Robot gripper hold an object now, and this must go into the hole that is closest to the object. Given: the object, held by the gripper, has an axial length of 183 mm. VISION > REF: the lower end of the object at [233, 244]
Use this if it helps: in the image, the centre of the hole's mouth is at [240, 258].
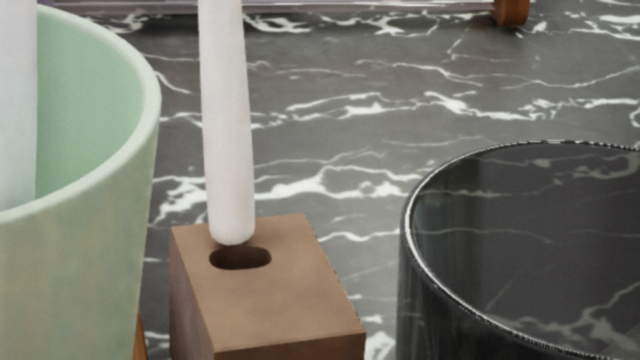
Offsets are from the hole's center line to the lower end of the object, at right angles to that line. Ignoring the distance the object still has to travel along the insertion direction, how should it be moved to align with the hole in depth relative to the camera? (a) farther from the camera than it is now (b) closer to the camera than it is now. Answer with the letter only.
b

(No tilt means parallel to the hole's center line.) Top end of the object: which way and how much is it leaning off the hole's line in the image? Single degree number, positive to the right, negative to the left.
-5°

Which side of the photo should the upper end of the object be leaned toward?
The right.

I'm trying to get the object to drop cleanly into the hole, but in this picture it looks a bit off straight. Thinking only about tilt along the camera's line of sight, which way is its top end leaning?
Away from the camera

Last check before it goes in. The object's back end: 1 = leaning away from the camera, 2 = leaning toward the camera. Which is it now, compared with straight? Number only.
1
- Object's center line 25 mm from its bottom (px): [228, 161]
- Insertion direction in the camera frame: [-0.06, 0.86, 0.50]

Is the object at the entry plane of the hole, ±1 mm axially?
Yes
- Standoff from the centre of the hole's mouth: 0.3 mm
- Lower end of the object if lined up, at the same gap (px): [240, 257]
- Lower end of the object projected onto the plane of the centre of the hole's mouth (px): [233, 245]
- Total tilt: 12°
